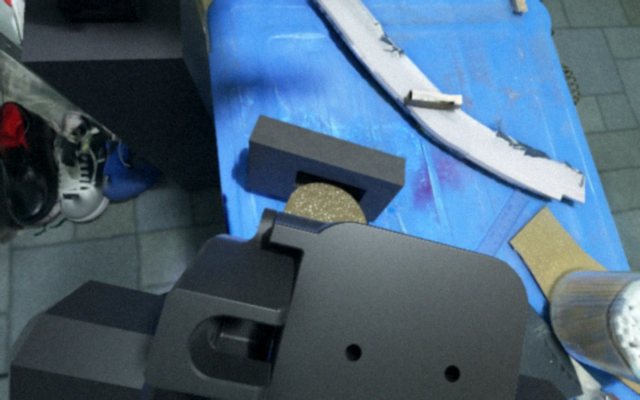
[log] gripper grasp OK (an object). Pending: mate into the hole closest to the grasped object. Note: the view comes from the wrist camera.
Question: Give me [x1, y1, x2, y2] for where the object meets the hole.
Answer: [270, 100, 420, 250]
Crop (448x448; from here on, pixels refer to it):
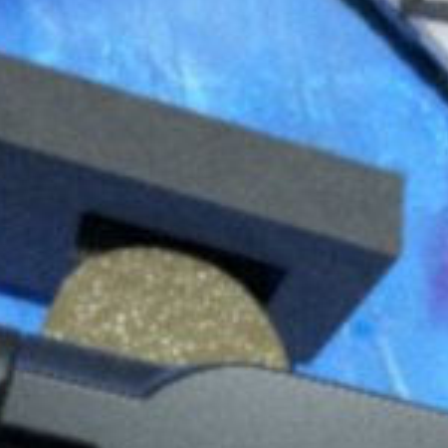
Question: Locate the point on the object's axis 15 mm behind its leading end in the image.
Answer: (165, 315)
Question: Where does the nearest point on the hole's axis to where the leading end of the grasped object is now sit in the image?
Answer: (174, 274)
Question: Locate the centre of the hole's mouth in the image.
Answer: (177, 263)
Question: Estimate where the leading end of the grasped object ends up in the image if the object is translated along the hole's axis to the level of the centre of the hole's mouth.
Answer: (177, 259)
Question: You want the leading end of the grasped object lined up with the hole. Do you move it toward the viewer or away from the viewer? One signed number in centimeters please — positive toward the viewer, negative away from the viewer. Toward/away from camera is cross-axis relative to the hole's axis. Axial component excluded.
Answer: -0.16
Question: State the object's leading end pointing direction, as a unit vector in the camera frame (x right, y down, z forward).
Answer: [0.17, -0.78, 0.60]
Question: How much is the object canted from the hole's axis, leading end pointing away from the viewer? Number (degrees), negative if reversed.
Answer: +4
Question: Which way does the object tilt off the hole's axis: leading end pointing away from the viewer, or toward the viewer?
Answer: away
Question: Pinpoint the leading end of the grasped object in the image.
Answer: (174, 271)
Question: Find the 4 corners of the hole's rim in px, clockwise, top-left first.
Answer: (82, 208), (291, 269), (262, 312), (69, 257)
